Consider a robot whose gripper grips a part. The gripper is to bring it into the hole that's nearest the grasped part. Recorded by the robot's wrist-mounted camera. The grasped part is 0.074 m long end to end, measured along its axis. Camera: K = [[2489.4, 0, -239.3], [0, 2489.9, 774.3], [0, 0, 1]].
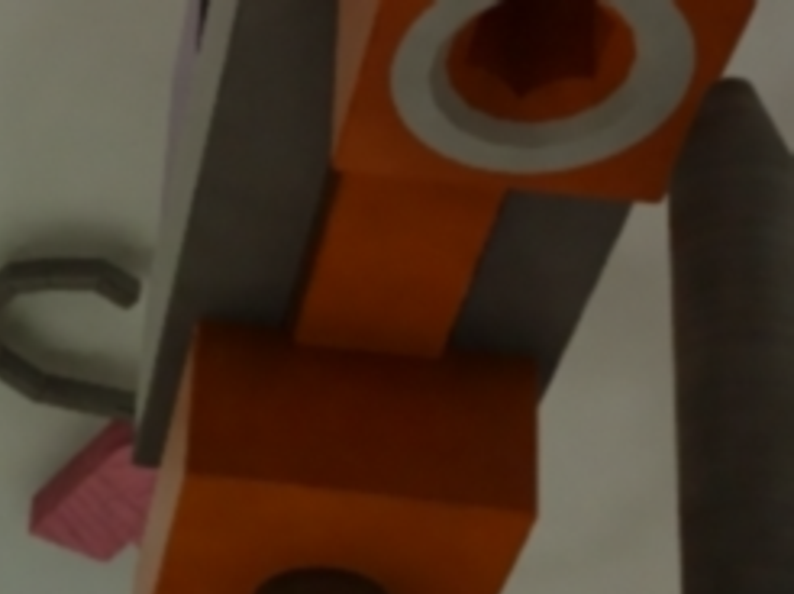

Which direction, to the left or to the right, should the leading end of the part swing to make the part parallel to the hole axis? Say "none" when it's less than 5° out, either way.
none

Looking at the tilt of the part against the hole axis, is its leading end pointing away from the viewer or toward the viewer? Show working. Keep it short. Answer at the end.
If it were straight, the part would be seen about 47° from end-on
It's seen about 62° from end-on
Its rear end leans 62 - 47 = 15° away from the viewer, so its leading end points toward the viewer
=> Toward

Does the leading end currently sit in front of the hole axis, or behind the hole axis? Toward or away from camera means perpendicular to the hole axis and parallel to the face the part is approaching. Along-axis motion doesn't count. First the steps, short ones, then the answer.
Leading end at x=728, y=83, hole at x=540, y=73
Gap along the axis ≈ 2.9 mm
Pushed straight in, it lands at x=725, y=40
Its miss has a component of 11.1 px toward the viewer
Scale that way ≈ 14.12 px/mm
Offset = 11.1 / 14.12 = 0.8 mm
=> In front
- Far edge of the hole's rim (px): x=544, y=141
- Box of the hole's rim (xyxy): [438, 0, 644, 140]
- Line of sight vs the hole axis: 46°
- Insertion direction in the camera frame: [0.14, -0.88, 0.46]
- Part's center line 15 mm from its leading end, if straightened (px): x=739, y=323
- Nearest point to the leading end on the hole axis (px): x=540, y=115
